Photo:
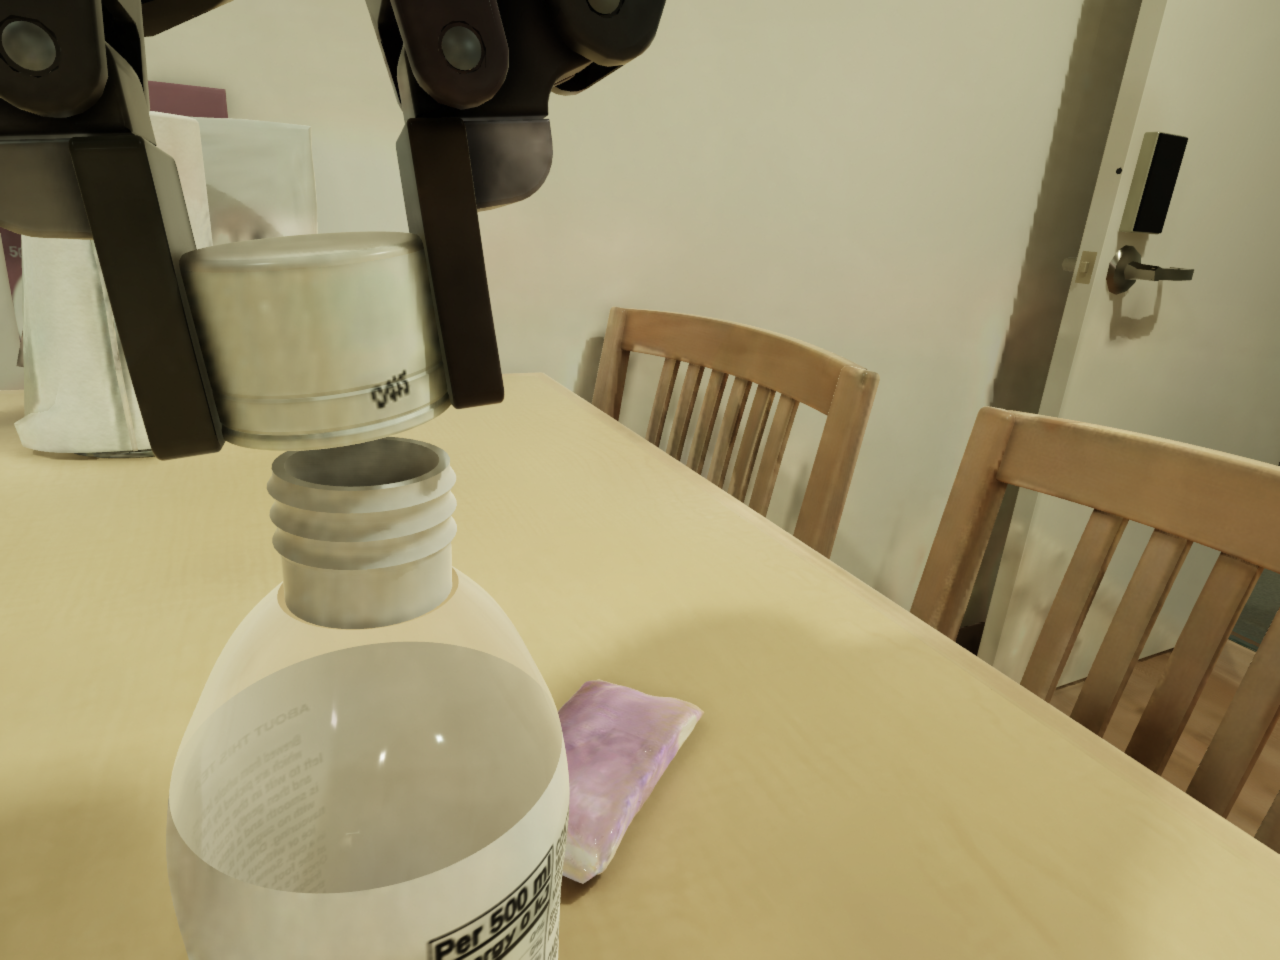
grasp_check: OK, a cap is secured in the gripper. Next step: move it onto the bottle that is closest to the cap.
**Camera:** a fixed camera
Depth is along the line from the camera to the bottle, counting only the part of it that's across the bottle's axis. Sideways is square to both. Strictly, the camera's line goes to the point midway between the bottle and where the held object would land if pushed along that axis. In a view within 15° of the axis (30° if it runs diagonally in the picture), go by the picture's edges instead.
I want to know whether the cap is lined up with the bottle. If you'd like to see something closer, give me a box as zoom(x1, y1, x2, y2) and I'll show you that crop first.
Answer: zoom(130, 170, 490, 530)
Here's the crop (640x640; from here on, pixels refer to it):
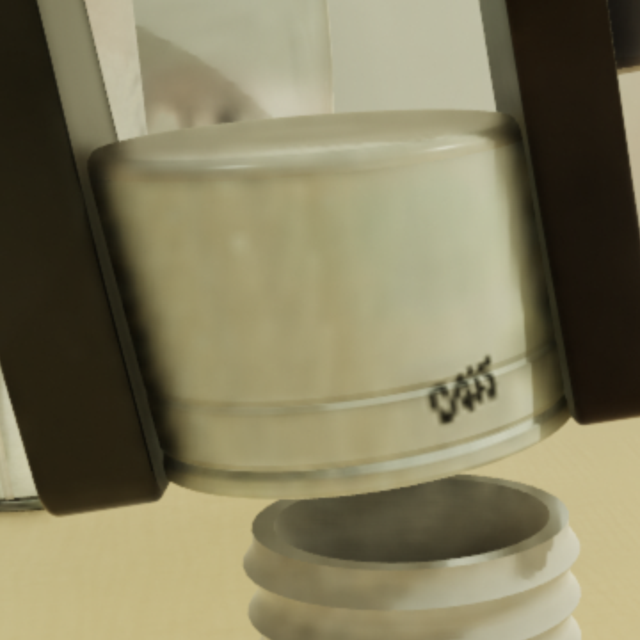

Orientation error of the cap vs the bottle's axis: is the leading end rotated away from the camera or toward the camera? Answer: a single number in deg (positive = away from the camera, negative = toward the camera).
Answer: 2

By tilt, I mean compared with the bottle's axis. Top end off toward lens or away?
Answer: toward

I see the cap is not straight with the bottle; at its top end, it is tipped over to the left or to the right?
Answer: It is tipped to the left.
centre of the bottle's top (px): (415, 516)
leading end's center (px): (375, 428)
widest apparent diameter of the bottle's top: 320 px
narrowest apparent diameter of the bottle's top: 97 px
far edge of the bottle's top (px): (411, 473)
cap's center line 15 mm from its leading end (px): (336, 243)
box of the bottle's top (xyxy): [250, 472, 570, 570]
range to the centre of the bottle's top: 12.2 cm
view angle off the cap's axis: 73 degrees
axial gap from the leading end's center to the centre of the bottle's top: 0.0077 m
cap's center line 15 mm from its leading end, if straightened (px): (362, 241)
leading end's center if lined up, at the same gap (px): (410, 427)
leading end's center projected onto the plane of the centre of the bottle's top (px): (381, 517)
